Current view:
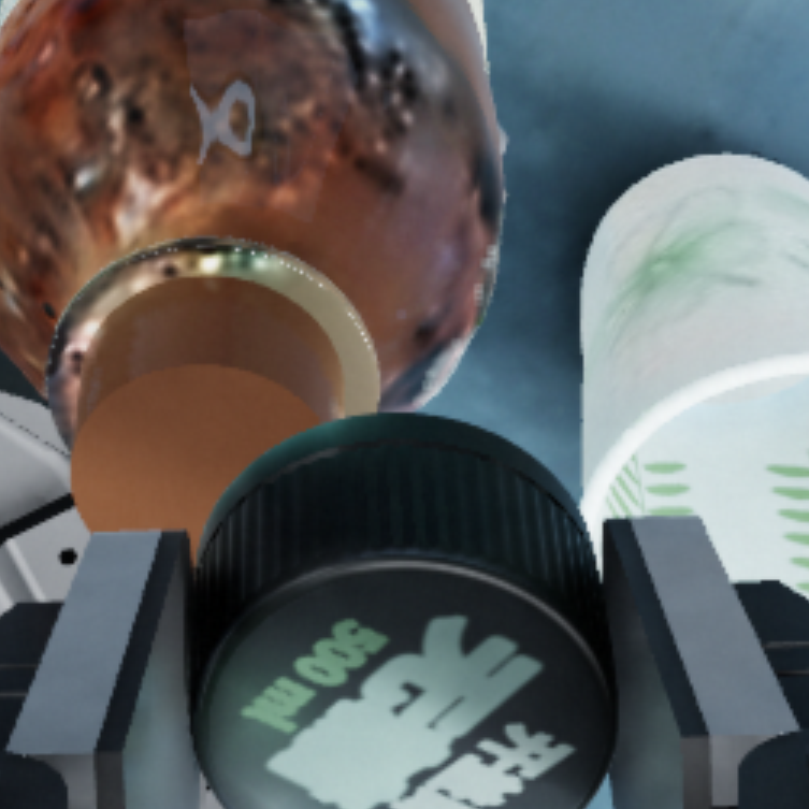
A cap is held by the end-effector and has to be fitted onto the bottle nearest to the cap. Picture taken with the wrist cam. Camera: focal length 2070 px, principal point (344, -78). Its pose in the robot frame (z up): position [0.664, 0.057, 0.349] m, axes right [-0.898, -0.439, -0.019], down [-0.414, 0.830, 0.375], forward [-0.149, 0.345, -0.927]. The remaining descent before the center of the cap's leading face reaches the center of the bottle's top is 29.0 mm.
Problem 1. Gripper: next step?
Move the cap 16.5 mm to the left and 14.1 mm further from the camera. Then slide it straight on.
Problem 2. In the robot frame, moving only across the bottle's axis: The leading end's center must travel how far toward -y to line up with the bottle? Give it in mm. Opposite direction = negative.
-19.3
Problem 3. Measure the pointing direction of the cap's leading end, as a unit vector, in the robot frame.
[0.01, 0.02, -1.00]
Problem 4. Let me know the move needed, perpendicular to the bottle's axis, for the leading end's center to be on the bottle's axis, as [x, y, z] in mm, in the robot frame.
[9.9, 19.3, 0.0]
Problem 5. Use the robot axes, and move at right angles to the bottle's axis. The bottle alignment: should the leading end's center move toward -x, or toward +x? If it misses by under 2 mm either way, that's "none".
+x
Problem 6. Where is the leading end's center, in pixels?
(395, 579)
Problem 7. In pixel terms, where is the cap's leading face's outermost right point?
(595, 590)
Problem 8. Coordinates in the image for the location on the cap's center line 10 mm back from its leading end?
(398, 670)
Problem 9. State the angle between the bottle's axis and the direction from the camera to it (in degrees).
37°
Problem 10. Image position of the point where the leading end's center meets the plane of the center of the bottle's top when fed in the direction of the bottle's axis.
(394, 362)
